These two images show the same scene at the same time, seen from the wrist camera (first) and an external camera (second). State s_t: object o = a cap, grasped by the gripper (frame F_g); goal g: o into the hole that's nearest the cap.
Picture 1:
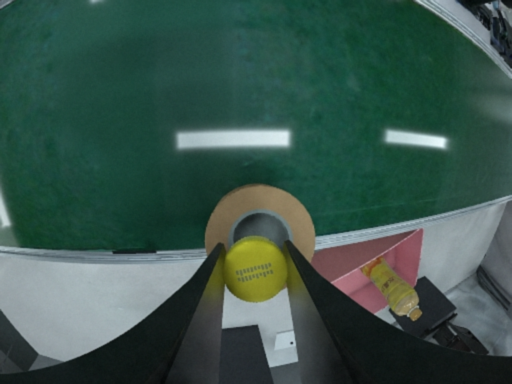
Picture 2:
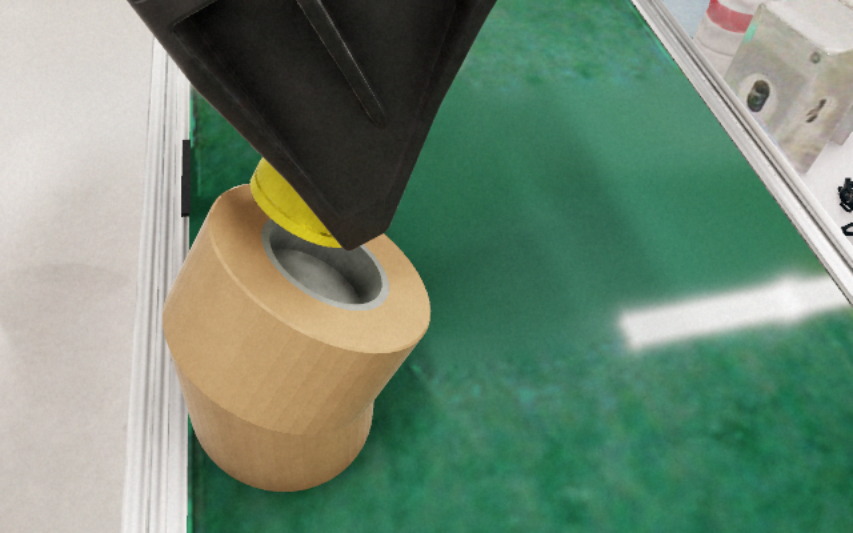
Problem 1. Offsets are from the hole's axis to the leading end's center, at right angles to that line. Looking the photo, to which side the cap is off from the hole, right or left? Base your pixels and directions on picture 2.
Left
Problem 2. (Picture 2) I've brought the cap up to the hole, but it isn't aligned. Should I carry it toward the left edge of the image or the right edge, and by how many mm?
The right edge, 12 mm
